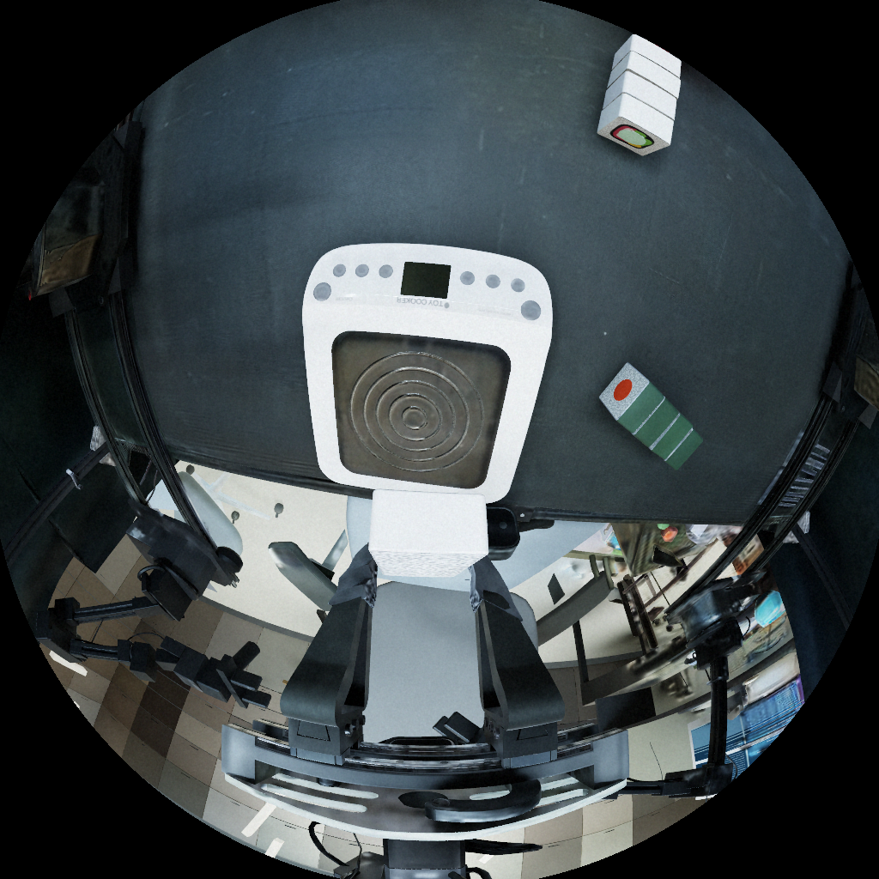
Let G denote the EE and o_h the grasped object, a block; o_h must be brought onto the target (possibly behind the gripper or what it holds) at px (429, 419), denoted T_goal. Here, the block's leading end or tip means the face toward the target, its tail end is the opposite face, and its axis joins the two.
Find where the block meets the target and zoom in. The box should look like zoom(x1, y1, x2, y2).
zoom(270, 200, 720, 650)
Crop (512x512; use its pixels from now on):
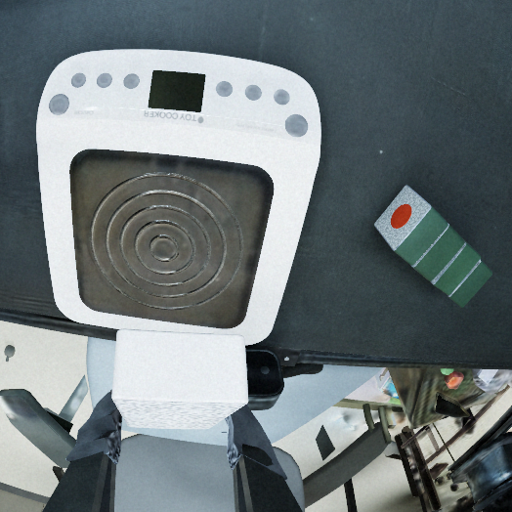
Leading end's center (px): (174, 363)
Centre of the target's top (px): (180, 249)
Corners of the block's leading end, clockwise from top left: (116, 324), (246, 330), (208, 385), (129, 383)
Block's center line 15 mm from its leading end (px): (173, 402)
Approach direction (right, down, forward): [0.08, -0.55, 0.83]
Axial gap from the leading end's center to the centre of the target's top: 90 mm
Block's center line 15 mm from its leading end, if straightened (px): (169, 395)
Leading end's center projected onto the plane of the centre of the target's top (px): (193, 247)

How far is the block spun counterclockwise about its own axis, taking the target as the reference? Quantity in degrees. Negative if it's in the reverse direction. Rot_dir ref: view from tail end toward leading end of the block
-1.9

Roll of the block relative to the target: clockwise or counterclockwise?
Clockwise

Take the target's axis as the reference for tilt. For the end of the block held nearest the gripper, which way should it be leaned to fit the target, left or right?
left

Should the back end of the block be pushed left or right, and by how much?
Left, 8.7°

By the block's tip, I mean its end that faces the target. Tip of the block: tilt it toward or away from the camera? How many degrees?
Away, 24.6°

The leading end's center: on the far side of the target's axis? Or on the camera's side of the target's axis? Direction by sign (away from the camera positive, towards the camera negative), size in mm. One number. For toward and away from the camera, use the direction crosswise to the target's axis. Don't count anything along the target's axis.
-3

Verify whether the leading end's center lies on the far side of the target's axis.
No

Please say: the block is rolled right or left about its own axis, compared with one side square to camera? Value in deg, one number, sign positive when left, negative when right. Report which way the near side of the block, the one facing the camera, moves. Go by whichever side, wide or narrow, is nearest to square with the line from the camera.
-3.5
